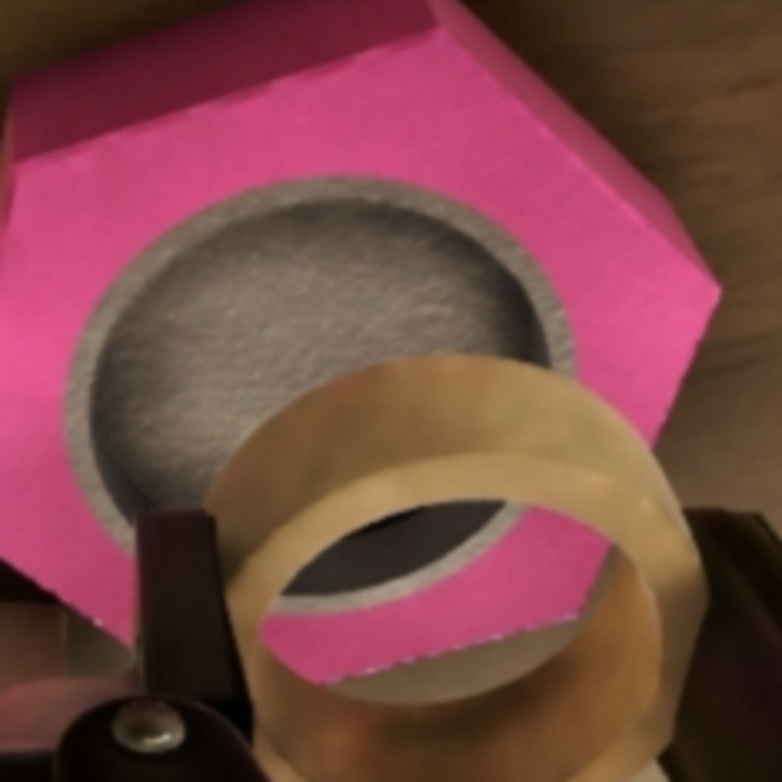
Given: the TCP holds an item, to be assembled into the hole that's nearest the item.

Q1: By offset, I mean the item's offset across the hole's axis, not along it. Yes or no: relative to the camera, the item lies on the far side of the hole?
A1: Yes
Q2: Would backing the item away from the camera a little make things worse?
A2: Yes
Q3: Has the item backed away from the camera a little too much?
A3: Yes
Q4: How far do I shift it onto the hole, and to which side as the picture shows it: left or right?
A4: 6.1 mm to the left
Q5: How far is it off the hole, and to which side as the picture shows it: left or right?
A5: 6.1 mm to the right
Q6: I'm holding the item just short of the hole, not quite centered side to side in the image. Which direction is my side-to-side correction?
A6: Leftward.
